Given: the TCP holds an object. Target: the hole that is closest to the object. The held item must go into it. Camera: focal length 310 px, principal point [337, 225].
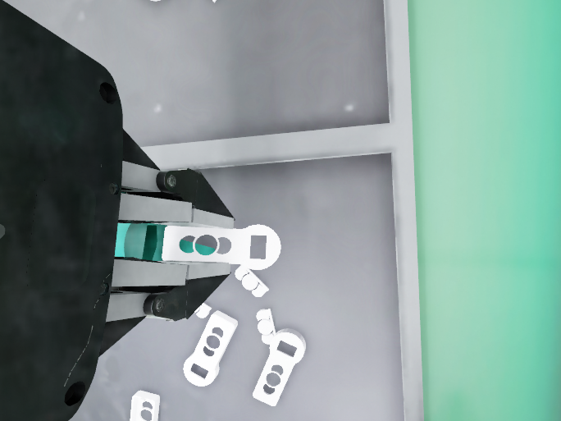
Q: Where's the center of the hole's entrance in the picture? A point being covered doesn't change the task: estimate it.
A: [150, 243]
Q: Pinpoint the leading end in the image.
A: [165, 243]
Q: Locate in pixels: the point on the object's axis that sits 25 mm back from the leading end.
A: [217, 245]
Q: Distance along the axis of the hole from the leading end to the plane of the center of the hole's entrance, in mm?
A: 3.2 mm
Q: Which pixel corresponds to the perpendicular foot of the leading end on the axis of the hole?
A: [156, 244]
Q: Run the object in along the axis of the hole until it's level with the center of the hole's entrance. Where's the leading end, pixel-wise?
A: [159, 243]
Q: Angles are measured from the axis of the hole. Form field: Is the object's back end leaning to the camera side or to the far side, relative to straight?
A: The back end leans 22° to the far side.
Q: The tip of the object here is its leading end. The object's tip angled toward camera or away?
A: toward
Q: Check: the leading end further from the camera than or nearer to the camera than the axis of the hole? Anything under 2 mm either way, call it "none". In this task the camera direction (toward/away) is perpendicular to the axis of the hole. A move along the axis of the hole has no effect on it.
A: Further
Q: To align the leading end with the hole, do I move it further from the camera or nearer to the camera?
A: Nearer
